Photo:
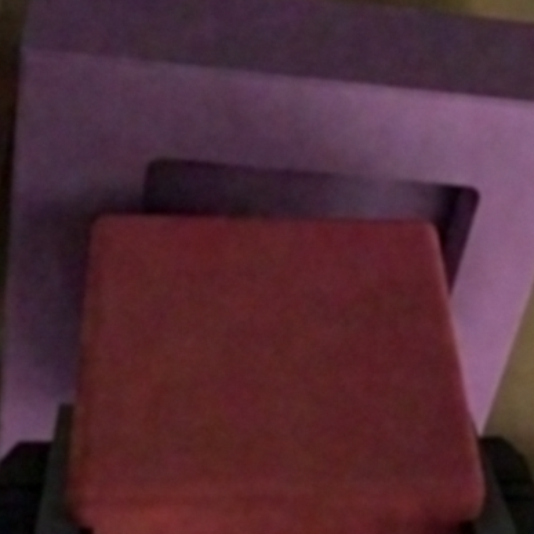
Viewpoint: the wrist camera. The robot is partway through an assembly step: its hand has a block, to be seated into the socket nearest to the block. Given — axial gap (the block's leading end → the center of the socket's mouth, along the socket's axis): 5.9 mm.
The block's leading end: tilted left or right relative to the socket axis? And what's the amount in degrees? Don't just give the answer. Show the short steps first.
Leading end at (257, 332)
30 mm back along its center line: (264, 489)
If it were straight, that would be at (265, 484)
The difference has a component of 1.2 px left
At about 7.23 px/mm, that's 1.2 / 7.23 = 0.2 mm
Its back end leans asin(0.2 / 30) = 0° that way
Final answer: 0°

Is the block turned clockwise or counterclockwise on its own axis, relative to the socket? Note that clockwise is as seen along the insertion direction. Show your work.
Across its leading end, its midline runs from (96, 332) to (413, 333)
Matched to the socket, that would run from (96, 322) to (411, 343)
So it's rolled about 5° counterclockwise
Final answer: Counterclockwise

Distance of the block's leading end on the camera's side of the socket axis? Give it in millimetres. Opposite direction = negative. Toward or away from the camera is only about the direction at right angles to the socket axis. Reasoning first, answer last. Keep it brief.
Leading end at (257, 332), socket at (292, 300)
Gap along the axis ≈ 5.9 mm
Pushed straight in, it lands at (256, 307)
Its miss has a component of 4.4 px farther from the camera
Scale that way ≈ 4.62 px/mm
Offset = 4.4 / 4.62 = 1.0 mm
Final answer: -1.0

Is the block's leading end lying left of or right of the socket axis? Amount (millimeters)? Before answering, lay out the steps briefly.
Leading end at (257, 332), socket at (292, 300)
Gap along the axis ≈ 5.9 mm
Pushed straight in, it lands at (256, 307)
Its miss has a component of 36.1 px left
Scale that way ≈ 6.29 px/mm
Offset = 36.1 / 6.29 = 5.7 mm
Final answer: 5.7 mm left

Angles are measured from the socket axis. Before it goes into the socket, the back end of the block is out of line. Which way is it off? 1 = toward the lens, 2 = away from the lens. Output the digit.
2

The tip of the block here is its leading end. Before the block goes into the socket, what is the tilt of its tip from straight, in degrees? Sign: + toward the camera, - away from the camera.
+2°

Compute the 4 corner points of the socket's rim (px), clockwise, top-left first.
(147, 155), (483, 187), (413, 420), (116, 403)

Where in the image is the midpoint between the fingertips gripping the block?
(263, 478)

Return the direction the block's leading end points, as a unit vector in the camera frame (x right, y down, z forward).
[-0.10, -0.61, 0.78]

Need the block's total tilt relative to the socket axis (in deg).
2
